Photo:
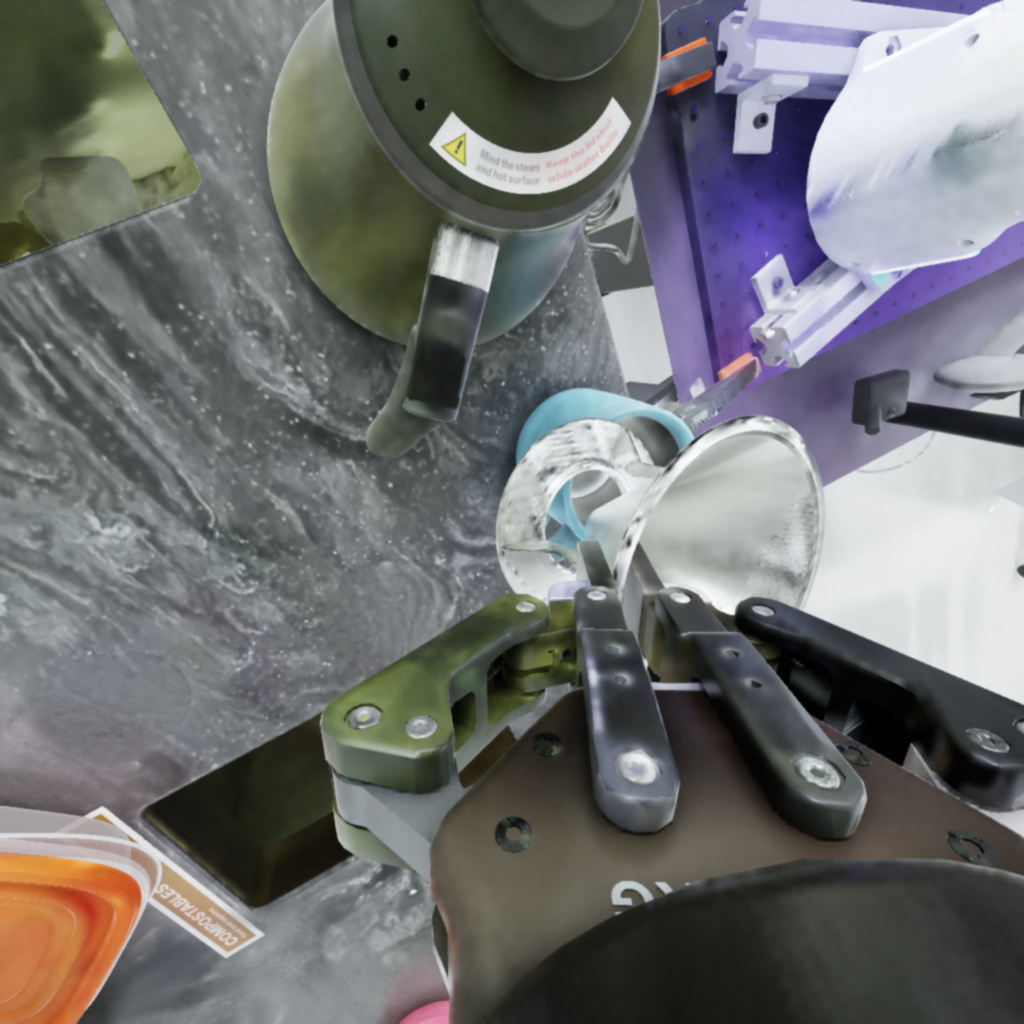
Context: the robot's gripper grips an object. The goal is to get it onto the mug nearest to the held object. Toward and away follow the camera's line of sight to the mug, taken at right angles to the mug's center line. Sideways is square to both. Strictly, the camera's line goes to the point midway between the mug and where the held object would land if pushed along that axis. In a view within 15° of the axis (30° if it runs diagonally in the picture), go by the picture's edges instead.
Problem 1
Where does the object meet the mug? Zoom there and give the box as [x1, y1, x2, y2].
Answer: [360, 250, 870, 760]
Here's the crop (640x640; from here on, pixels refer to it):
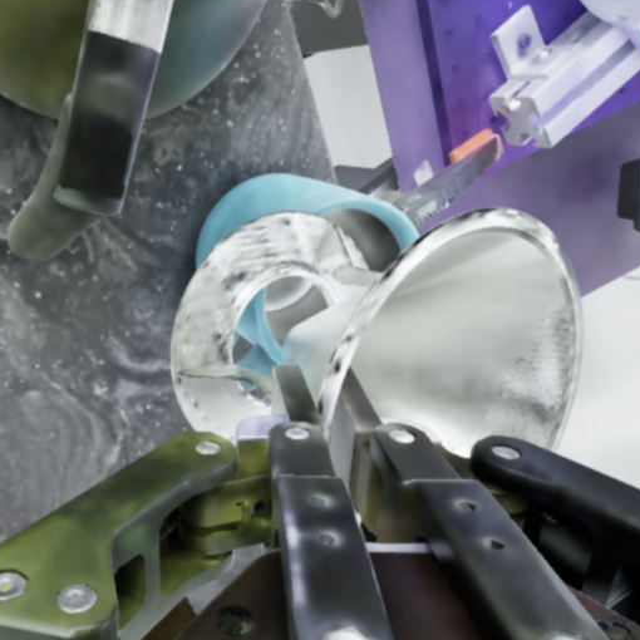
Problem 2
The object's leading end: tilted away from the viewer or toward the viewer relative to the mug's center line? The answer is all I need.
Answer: Toward
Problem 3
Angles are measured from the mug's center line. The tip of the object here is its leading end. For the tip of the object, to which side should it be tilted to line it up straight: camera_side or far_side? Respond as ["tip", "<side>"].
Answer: ["tip", "far_side"]
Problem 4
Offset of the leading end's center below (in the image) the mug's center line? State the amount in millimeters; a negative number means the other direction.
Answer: +28.8
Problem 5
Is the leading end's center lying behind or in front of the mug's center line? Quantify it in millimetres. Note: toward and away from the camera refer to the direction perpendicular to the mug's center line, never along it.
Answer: In front, 24.9 mm
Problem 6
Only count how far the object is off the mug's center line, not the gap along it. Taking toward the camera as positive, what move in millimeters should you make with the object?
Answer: -24.9 mm
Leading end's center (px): (281, 338)
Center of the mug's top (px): (345, 294)
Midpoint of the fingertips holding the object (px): (309, 397)
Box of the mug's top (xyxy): [256, 196, 427, 382]
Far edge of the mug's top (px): (408, 336)
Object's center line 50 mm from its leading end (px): (378, 377)
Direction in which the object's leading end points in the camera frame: [-0.50, -0.23, 0.84]
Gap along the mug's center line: 16.2 mm
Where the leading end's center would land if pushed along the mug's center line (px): (264, 325)
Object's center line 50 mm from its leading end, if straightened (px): (349, 392)
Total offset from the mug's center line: 38.1 mm
